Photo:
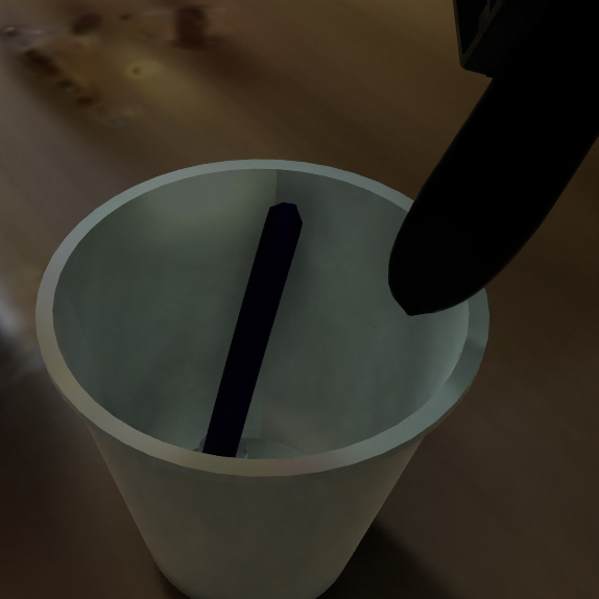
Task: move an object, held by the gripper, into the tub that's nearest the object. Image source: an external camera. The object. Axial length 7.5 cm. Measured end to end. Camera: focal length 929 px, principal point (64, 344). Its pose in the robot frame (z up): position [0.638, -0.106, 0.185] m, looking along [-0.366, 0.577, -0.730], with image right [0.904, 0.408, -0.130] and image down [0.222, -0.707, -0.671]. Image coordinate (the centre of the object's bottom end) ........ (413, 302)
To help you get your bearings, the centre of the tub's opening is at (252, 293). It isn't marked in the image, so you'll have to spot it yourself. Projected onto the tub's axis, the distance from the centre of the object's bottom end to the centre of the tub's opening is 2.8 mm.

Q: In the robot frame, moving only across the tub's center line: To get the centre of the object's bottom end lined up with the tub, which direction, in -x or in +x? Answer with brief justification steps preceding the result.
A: Move right ≈ -25.3 mm, along [0.99, 0.16, 0.00]
Move away from the camera ≈ 1.6 mm, along [-0.16, 0.99, 0.00]
x: -25.3 × 0.99 + 1.6 × -0.16 = -25.3 mm
So: -x
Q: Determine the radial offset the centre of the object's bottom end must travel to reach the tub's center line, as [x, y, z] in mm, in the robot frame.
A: [-25.2, -2.4, 0.0]
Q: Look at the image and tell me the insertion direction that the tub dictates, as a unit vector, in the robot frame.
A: [0.00, 0.00, -1.00]
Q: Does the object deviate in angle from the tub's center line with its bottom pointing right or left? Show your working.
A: Bottom at (413, 302)
50 mm back along its center line: (574, 56)
If it were straight, that would be at (473, 5)
The difference has a component of 101.0 px right
At about 9.46 px/mm, that's 101.0 / 9.46 = 10.7 mm
Its back end leans asin(10.7 / 50) = 12° that way, so its bottom points left
So: Left
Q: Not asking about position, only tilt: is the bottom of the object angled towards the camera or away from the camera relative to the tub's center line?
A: Away
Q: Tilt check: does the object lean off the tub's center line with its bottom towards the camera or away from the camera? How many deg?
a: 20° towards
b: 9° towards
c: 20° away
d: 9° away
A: d
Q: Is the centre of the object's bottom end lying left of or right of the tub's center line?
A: Right
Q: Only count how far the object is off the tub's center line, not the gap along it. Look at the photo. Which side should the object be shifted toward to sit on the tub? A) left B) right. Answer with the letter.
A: A
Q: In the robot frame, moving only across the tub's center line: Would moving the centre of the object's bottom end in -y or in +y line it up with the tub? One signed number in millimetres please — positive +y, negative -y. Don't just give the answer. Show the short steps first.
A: Move right ≈ -25.3 mm, along [0.99, 0.16, 0.00]
Move away from the camera ≈ 1.6 mm, along [-0.16, 0.99, 0.00]
y: -25.3 × 0.16 + 1.6 × 0.99 = -2.5 mm
So: -2.5
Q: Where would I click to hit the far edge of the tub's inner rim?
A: (275, 168)
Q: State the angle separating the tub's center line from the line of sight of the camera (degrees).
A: 45°
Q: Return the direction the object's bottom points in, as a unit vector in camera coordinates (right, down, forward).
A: [-0.04, 0.51, 0.86]
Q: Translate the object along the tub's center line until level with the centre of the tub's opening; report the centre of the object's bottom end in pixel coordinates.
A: (410, 314)
